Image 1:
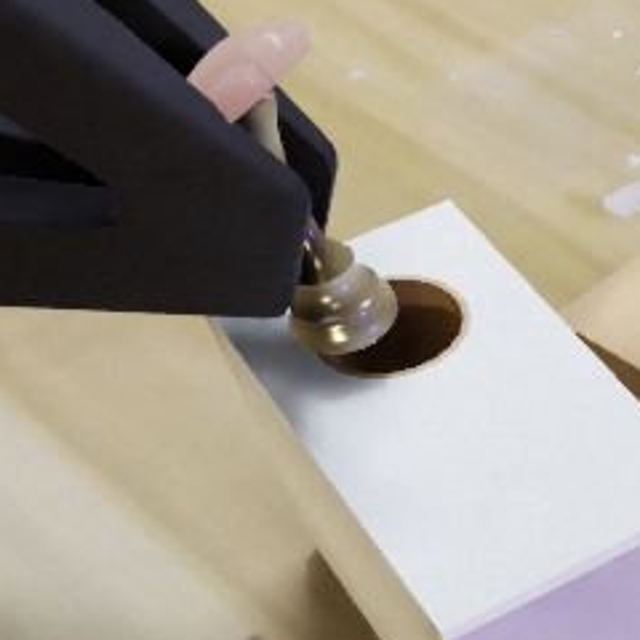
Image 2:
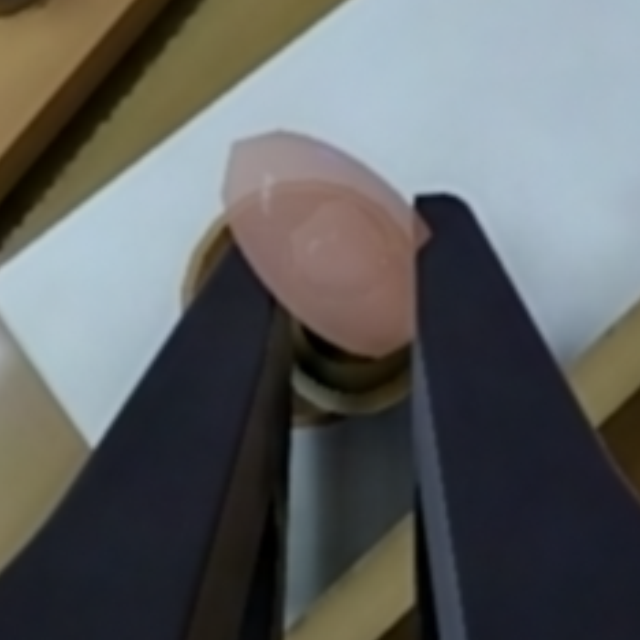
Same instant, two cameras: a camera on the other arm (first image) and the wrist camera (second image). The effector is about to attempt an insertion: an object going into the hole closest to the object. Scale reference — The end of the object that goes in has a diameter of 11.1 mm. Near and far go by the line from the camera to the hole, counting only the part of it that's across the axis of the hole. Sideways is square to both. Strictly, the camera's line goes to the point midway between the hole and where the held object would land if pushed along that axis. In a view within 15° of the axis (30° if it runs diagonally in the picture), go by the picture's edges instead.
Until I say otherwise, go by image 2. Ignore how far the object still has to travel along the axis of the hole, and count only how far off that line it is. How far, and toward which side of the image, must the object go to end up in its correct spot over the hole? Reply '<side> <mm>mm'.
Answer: left 3mm
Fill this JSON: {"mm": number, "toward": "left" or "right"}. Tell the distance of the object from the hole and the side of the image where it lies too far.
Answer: {"mm": 3, "toward": "right"}
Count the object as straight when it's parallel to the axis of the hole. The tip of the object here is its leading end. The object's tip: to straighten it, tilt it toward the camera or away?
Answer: Toward, by 5°.
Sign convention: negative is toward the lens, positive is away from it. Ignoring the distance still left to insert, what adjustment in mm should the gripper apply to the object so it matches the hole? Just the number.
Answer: 3
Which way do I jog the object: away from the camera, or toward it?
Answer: away
